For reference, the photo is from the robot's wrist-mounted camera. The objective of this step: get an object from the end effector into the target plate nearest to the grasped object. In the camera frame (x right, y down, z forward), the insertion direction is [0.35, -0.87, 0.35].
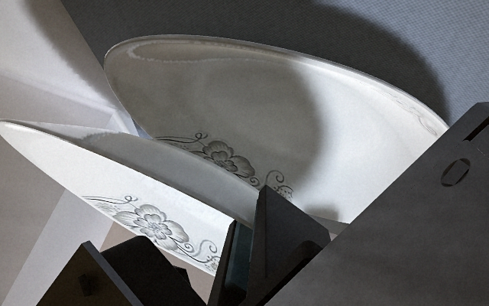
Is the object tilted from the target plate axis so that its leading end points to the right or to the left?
right
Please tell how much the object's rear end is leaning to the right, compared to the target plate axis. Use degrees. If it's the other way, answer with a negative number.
-6.0
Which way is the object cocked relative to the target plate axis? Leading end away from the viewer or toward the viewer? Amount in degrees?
away, 0.8°
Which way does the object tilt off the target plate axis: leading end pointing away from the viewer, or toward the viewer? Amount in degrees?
away, 0.8°
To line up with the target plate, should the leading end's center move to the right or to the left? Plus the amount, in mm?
right, 29.1 mm
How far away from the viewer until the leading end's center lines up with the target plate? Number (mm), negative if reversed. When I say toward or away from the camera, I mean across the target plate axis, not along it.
-6.3
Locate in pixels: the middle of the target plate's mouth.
(276, 155)
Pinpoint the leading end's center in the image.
(209, 193)
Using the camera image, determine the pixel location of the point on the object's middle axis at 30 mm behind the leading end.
(184, 238)
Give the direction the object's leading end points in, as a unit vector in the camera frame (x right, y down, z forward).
[0.45, -0.82, 0.36]
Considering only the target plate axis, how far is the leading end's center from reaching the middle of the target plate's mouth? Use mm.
36.3 mm
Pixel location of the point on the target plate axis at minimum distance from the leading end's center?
(255, 210)
